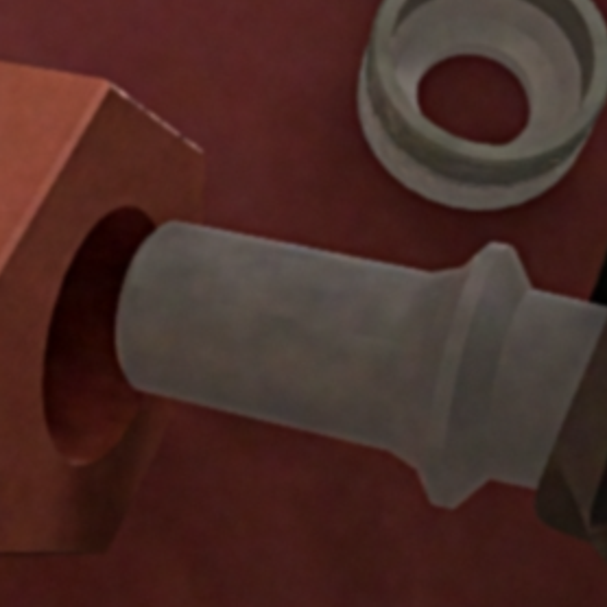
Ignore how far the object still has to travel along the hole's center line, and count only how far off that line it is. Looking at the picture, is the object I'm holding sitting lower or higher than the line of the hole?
higher
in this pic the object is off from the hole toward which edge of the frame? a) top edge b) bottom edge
a
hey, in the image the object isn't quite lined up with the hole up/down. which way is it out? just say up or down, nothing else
up
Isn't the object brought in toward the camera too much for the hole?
No
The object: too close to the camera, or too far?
Too far
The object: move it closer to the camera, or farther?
Closer
